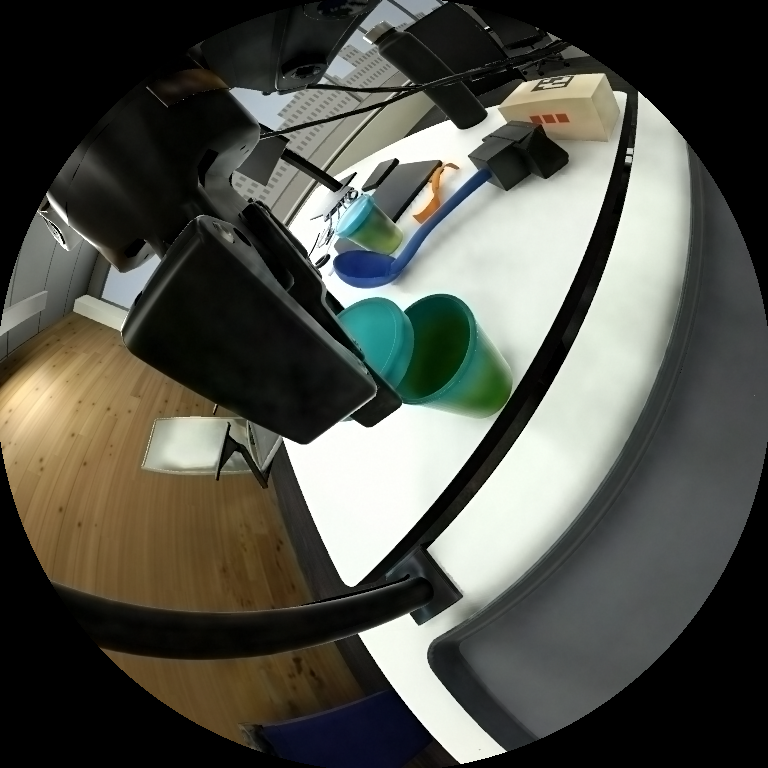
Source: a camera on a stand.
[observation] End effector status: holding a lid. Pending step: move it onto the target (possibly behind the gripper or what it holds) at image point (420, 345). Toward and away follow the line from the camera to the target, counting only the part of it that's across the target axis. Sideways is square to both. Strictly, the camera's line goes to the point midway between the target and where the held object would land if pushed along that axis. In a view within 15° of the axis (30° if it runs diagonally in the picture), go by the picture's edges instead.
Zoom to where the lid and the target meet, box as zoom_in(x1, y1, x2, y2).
zoom_in(230, 260, 470, 500)
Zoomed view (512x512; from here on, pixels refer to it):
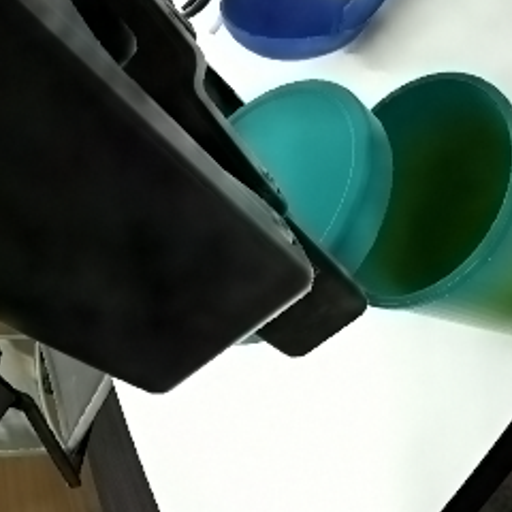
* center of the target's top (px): (407, 181)
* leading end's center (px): (272, 212)
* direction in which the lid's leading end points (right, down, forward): [0.58, 0.40, 0.71]
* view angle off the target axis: 46.8°
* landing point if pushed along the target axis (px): (328, 237)
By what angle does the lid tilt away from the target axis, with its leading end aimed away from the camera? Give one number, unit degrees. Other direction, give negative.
4.2
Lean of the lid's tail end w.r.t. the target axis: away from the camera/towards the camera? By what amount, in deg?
towards, 4.2°
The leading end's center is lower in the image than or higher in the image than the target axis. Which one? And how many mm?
lower, 23.3 mm
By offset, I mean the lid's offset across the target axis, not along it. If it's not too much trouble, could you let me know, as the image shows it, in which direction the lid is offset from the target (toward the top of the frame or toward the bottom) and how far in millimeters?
Toward the bottom of the frame, 23.3 mm
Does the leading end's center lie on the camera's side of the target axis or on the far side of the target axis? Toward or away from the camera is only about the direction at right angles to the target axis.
far side
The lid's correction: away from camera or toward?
Toward the camera.
